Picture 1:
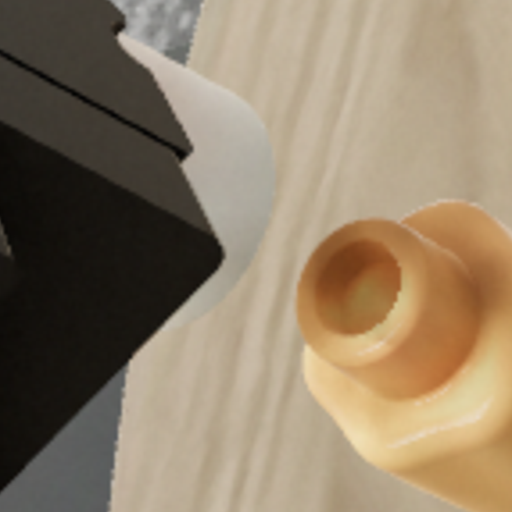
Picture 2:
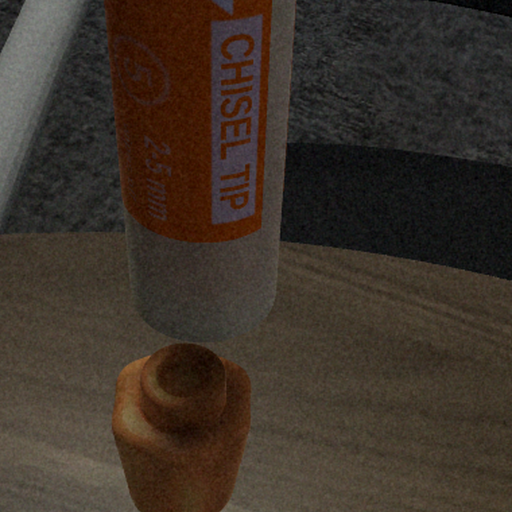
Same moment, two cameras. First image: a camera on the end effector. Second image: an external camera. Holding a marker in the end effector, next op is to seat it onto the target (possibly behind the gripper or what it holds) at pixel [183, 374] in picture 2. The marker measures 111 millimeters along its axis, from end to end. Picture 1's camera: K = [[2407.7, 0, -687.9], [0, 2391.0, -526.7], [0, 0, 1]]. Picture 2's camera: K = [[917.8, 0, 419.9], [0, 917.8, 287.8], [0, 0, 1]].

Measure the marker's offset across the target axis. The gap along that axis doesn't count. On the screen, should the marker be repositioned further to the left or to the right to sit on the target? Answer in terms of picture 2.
It should be repositioned further to the left.
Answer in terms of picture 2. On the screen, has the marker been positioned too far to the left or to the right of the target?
It has been positioned too far to the right.
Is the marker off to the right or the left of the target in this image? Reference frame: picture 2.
The right
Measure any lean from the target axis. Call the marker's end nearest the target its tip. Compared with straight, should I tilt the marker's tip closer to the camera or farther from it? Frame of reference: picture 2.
Farther from the camera.
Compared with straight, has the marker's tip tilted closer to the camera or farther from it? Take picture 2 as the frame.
Closer to the camera.
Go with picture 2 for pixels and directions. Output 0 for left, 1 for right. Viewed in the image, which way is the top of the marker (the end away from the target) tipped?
0
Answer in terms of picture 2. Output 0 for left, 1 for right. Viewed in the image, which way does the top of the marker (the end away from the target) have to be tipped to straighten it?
1
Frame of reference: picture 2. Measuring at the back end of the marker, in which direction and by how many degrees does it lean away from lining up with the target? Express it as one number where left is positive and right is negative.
+2°
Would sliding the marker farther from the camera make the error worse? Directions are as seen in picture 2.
Yes
